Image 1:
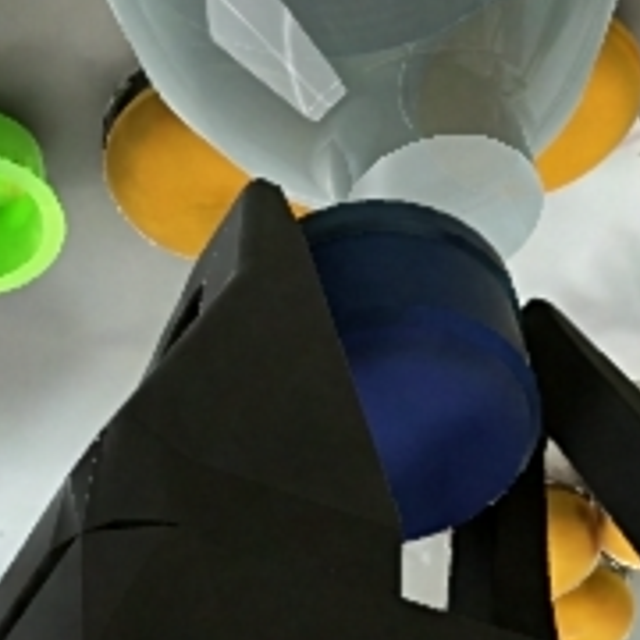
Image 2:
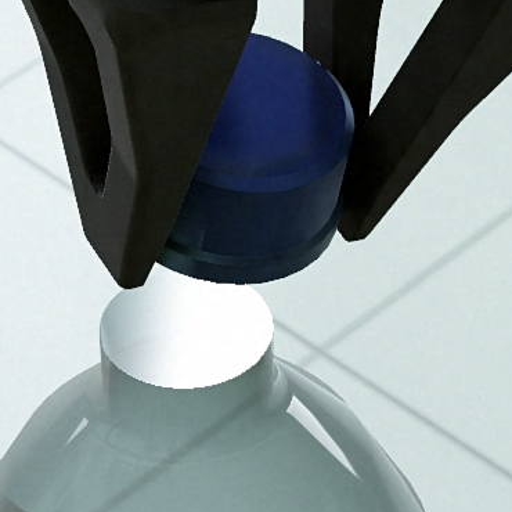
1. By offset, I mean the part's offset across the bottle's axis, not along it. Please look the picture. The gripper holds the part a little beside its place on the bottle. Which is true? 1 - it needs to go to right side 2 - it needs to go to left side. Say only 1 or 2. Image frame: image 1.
1

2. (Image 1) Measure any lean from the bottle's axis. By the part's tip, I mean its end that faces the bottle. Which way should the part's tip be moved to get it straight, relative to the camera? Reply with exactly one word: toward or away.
toward
